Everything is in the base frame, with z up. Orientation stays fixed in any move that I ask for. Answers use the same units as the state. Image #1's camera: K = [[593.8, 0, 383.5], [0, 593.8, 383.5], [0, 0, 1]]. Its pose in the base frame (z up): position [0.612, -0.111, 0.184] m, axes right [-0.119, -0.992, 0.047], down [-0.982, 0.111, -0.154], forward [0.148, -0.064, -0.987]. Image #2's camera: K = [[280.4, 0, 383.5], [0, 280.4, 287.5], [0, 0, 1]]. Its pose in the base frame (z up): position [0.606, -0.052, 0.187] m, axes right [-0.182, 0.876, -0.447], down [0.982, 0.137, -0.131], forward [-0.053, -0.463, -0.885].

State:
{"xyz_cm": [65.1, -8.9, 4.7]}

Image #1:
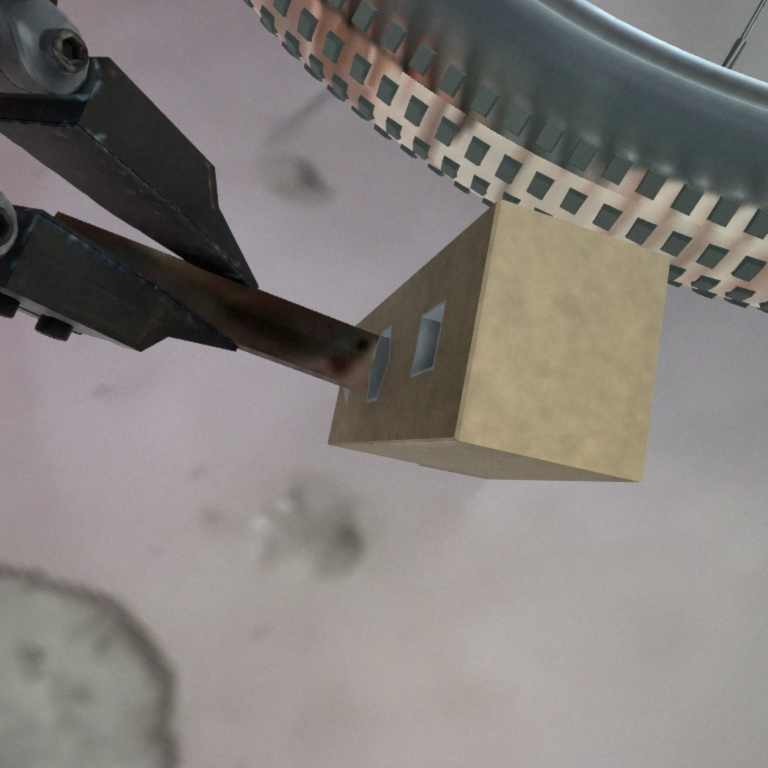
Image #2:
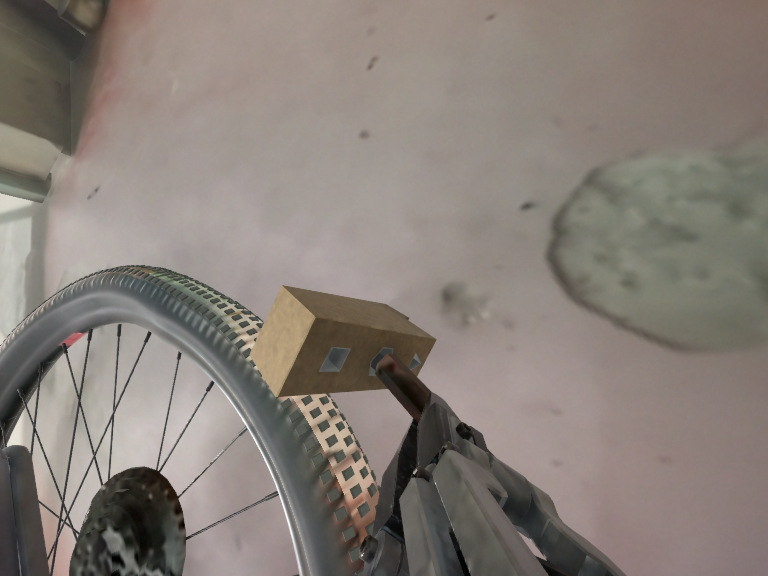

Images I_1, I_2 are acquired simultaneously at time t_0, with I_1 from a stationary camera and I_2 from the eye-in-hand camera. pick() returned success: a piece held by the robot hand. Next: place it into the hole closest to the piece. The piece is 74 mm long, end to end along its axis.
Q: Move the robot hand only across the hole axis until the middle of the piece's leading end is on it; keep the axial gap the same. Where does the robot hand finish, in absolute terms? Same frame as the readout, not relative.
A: [65.1, -8.9, 4.7]
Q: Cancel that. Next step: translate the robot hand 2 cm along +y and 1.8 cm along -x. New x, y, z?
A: [63.3, -6.9, 4.7]
